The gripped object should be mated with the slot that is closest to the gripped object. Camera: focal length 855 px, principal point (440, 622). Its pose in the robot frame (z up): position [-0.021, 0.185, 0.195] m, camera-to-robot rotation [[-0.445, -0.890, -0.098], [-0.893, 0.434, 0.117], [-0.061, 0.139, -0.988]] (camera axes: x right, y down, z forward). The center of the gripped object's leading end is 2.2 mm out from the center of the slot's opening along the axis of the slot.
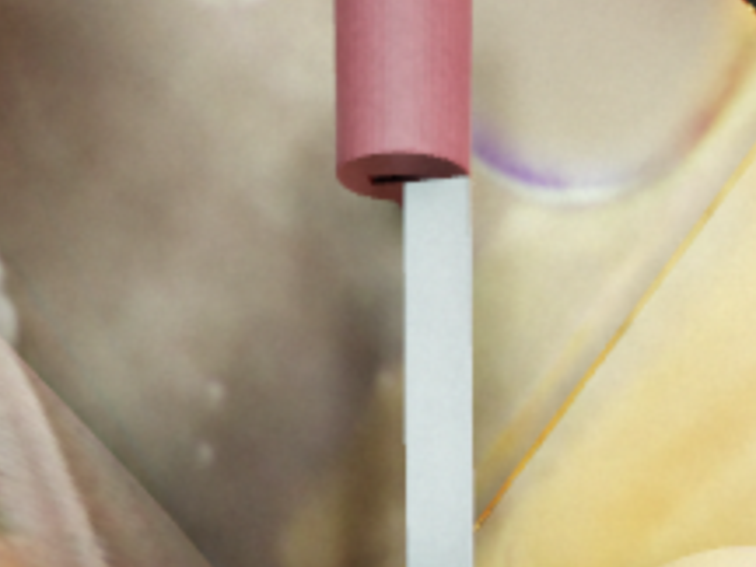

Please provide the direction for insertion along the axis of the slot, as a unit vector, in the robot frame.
[0.89, -0.45, 0.00]

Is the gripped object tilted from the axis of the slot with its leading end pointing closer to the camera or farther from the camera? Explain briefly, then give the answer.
If it were straight, the gripped object would be seen about 71° from end-on
It's seen about 61° from end-on
Its rear end leans 71 - 61 = 10° closer to the camera, so its leading end points farther from the camera
Answer: farther

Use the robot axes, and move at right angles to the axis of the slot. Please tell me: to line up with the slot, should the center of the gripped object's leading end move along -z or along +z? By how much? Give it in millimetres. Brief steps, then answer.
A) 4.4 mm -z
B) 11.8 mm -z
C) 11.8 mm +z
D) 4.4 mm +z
Move right ≈ -6.2 mm, along [-0.45, -0.89, -0.09]
Move farther from the camera ≈ 5.0 mm, along [0.04, 0.08, -1.00]
z: -6.2 × -0.09 + 5.0 × -1.0 = -4.4 mm
Answer: A

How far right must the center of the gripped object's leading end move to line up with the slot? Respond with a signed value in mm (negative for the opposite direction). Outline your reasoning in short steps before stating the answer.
Leading end at (437, 182), slot at (403, 178)
Gap along the axis ≈ 2.2 mm
Pushed straight in, it lands at (437, 168)
Its miss has a component of 34.4 px right
Scale that way ≈ 5.58 px/mm
Offset = 34.4 / 5.58 = 6.2 mm
Answer: -6.2

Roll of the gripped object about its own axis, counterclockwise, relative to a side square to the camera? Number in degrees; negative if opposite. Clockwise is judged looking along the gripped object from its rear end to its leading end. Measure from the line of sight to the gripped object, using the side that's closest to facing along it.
10

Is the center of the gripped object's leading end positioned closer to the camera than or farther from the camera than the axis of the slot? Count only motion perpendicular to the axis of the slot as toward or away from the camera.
closer

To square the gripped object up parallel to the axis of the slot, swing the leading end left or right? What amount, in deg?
0°

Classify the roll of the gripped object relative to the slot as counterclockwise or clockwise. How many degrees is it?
counterclockwise, 1°

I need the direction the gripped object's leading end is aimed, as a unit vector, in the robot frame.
[0.89, -0.43, -0.17]

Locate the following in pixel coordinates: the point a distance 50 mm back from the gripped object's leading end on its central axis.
(438, 463)

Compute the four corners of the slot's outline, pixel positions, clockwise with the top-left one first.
(366, 176), (436, 173), (439, 180), (371, 184)

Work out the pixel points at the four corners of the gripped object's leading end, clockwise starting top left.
(403, 181), (469, 175), (471, 183), (406, 189)

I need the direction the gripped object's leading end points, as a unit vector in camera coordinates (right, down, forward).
[0.00, -1.00, 0.03]

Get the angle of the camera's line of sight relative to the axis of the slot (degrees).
71°

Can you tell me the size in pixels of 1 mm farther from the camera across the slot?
2.1

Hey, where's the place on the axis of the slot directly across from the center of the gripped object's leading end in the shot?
(403, 191)
